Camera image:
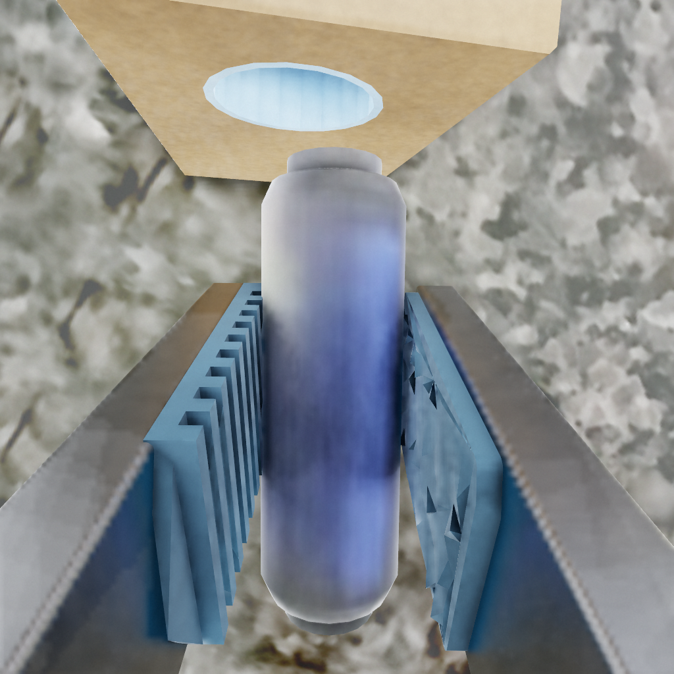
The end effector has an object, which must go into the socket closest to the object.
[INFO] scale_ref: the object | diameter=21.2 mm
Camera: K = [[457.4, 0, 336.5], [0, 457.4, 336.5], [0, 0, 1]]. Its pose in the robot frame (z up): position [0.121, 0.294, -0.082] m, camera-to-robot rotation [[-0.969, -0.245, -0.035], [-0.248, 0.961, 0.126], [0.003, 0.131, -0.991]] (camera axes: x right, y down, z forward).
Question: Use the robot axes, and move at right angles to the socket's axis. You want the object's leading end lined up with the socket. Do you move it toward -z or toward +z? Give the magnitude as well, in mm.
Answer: +z, 0.3 mm

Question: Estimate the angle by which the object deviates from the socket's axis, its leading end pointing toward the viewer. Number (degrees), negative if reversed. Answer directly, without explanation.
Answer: -4

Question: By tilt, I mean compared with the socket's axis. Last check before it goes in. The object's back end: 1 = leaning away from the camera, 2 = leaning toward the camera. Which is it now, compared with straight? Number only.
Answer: 2

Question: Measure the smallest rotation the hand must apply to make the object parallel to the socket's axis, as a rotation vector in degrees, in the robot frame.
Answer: [-3, -1, -2]

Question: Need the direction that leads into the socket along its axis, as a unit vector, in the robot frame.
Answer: [0.21, -0.98, 0.00]

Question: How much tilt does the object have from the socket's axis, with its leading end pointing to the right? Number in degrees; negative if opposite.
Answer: -1

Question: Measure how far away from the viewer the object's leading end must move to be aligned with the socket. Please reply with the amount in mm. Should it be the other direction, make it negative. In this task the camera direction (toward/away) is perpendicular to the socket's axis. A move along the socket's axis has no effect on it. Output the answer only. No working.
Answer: 0.0
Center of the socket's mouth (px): (295,103)
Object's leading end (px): (334,163)
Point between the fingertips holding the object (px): (332,353)
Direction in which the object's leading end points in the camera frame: [0.01, -1.00, -0.07]
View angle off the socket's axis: 71°
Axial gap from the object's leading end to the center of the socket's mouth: 8.0 mm
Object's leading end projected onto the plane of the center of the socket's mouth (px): (336,106)
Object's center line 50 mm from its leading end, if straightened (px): (321,484)
